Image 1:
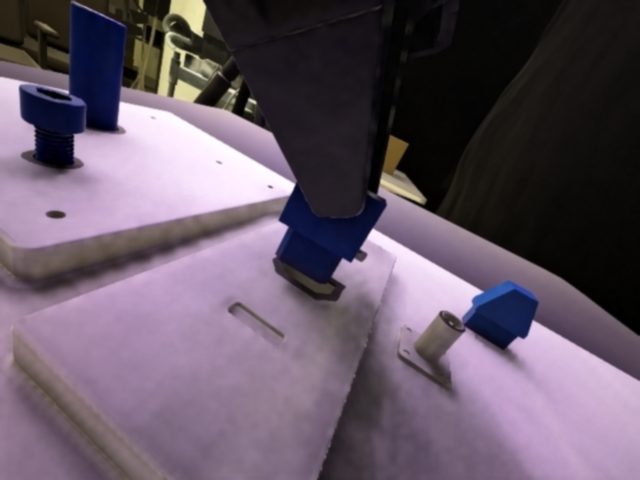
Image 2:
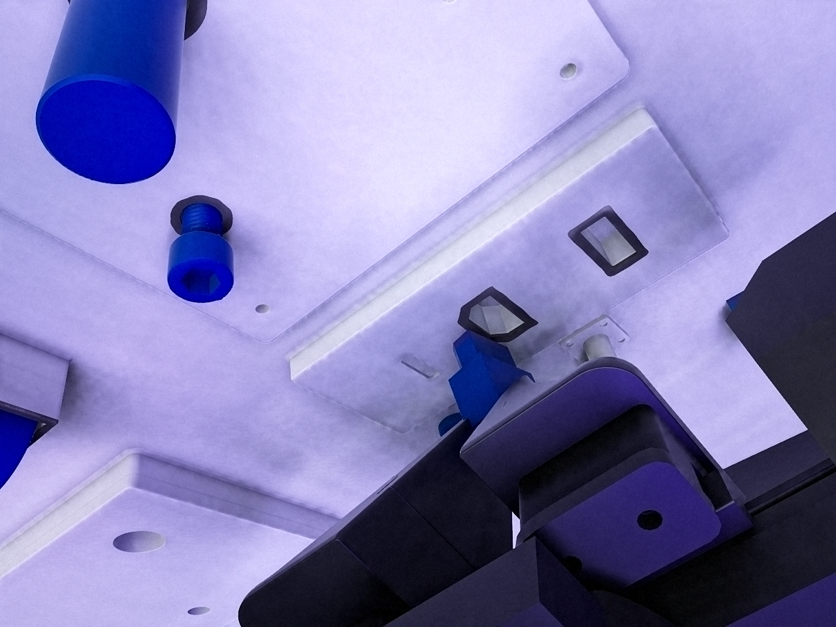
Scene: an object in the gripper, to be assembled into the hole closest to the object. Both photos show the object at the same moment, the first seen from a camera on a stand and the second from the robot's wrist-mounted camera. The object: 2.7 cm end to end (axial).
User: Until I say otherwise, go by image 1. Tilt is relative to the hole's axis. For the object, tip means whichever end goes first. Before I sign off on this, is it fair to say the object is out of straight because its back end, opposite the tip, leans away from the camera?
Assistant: Yes
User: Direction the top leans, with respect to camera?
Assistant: Away from the camera.
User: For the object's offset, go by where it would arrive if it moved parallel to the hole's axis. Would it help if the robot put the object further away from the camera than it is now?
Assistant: Yes
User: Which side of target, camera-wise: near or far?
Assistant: Near.
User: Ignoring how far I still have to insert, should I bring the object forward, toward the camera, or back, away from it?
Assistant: I should bring it back.
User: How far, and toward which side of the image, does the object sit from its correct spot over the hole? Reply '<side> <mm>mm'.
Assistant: left 2.5mm
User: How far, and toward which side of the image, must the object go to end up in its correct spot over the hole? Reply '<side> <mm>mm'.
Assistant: right 2.5mm
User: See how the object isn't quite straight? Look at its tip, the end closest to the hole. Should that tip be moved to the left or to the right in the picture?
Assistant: Right
